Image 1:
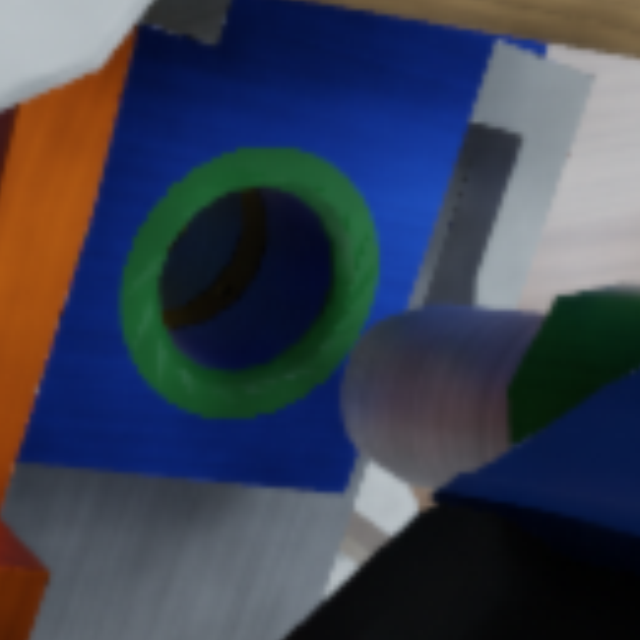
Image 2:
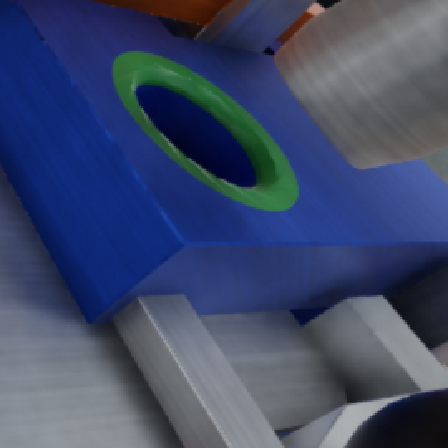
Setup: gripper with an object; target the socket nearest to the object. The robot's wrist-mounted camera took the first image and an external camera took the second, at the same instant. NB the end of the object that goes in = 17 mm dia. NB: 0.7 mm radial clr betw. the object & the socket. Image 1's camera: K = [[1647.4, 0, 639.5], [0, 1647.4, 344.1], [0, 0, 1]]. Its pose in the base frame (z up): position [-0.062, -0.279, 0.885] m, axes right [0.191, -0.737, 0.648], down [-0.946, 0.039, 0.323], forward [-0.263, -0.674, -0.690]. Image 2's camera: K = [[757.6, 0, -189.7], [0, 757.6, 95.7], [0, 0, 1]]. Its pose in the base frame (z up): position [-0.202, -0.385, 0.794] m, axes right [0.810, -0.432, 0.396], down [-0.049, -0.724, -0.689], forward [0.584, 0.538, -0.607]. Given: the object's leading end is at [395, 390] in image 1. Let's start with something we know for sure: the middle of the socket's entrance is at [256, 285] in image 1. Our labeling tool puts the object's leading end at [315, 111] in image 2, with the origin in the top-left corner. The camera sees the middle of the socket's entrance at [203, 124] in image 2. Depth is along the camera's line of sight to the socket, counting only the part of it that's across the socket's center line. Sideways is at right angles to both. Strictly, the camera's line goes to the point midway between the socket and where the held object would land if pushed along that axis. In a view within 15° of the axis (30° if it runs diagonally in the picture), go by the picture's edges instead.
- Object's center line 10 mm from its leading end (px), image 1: [474, 401]
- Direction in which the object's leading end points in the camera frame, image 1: [-0.80, -0.08, 0.59]
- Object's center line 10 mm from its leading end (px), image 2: [417, 58]
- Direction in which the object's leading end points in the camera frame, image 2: [-0.65, 0.53, 0.54]
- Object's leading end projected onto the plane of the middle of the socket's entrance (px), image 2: [228, 184]
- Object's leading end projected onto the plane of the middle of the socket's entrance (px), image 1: [326, 346]
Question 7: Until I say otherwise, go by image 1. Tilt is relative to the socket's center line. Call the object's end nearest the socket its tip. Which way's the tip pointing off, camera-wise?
Toward the camera.
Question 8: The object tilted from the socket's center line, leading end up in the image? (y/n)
No
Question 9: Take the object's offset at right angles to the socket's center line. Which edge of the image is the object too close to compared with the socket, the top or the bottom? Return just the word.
bottom
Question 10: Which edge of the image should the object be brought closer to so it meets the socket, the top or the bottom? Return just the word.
top
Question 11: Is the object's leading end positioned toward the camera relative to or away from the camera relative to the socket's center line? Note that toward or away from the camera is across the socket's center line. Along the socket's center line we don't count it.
Away
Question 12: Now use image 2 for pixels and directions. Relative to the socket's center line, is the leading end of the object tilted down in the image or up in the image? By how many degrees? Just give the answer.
14 deg up
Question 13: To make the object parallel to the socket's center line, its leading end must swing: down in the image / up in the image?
Down
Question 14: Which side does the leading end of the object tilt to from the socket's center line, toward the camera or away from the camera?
Toward
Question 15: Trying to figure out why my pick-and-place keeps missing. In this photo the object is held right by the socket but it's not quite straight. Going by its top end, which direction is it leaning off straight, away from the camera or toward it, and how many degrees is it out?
Away from the camera, 11°
